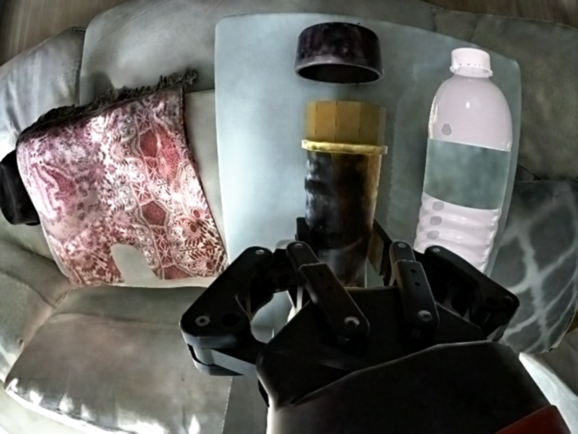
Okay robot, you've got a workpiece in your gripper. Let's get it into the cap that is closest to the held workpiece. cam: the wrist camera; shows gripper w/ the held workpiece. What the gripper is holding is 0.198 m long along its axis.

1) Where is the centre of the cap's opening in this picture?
[338, 74]
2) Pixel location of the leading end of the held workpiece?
[346, 105]
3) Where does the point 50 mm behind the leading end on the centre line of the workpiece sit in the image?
[341, 189]
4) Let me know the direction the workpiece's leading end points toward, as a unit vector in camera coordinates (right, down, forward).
[0.02, -0.95, -0.33]
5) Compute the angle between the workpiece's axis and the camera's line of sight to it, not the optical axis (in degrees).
84°
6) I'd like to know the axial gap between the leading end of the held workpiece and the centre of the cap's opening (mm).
18 mm
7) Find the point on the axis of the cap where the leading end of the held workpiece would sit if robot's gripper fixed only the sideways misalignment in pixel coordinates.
[338, 105]
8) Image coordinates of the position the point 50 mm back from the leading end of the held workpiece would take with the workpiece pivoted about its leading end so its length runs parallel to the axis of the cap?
[341, 189]
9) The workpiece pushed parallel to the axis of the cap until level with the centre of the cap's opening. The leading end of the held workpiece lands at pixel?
[347, 75]
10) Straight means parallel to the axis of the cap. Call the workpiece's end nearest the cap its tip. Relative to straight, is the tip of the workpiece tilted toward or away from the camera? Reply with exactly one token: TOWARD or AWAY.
TOWARD
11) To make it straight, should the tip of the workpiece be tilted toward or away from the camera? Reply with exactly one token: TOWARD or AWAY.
AWAY
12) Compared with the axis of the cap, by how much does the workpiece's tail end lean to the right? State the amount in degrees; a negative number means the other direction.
0
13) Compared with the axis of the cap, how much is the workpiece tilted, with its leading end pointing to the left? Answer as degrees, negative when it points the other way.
0
